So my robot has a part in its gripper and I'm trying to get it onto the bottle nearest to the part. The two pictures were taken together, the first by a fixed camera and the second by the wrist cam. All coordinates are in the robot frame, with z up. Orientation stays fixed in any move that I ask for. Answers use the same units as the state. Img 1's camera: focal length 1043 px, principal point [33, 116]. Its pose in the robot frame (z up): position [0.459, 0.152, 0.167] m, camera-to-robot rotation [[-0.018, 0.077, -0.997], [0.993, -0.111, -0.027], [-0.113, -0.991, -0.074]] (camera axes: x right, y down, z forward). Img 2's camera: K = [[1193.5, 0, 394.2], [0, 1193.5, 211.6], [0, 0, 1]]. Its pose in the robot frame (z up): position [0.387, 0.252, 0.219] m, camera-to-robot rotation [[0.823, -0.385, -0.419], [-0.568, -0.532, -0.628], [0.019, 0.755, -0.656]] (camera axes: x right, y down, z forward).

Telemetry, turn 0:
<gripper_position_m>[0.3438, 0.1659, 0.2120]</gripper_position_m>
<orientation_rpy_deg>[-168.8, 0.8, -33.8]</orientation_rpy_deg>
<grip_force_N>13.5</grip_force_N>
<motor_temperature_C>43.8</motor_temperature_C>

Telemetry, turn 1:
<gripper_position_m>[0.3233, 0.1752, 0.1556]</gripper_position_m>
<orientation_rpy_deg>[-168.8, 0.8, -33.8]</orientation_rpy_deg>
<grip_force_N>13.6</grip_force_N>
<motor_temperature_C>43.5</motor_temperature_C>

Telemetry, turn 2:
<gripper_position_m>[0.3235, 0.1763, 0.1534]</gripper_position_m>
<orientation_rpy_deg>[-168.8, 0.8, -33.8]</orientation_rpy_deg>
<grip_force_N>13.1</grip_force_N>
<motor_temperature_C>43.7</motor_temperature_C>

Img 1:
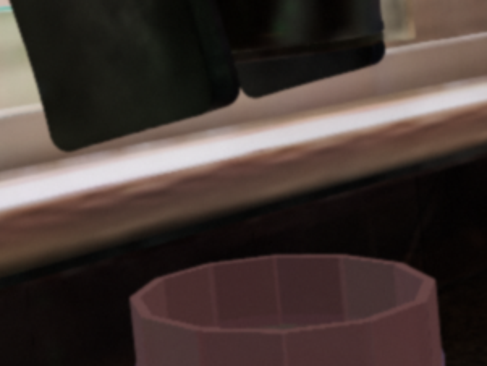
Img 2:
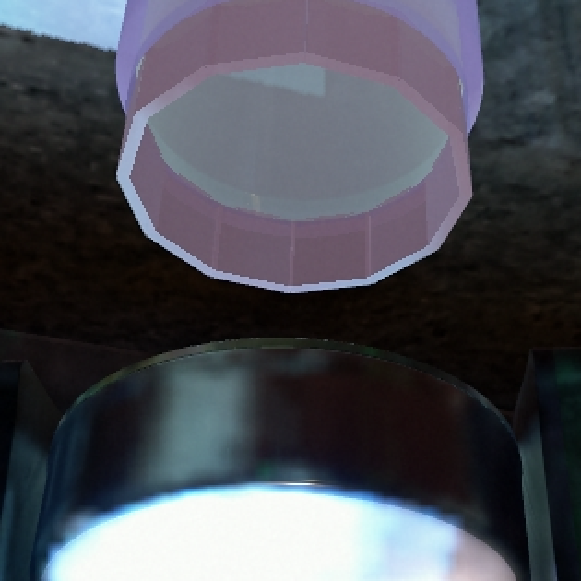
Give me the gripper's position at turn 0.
[0.3438, 0.1659, 0.2120]
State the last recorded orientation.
[-168.8, 0.8, -33.8]
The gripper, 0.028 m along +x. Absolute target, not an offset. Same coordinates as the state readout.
[0.3515, 0.1763, 0.1534]
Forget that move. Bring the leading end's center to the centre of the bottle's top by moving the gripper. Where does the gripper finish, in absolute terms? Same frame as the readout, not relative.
[0.3275, 0.1818, 0.1228]
